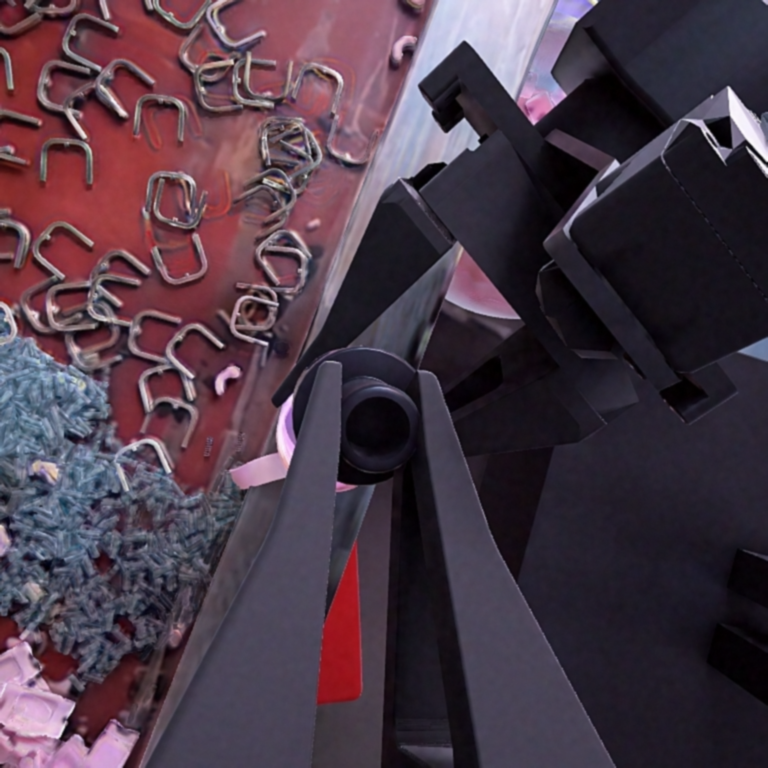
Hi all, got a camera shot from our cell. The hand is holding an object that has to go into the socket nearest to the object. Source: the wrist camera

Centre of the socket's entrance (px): (333, 436)
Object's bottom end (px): (348, 404)
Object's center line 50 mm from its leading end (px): (375, 427)
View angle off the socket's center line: 7°

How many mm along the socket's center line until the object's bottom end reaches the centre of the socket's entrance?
Unclear when looking along the axis: roughly 4 to 22 mm. A side view would settle it.
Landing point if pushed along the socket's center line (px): (342, 400)

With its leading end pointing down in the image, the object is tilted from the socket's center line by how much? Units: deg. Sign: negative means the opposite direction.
-1

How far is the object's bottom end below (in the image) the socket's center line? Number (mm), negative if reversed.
-9.6

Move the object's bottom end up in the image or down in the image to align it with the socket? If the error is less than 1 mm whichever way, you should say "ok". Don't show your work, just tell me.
Down
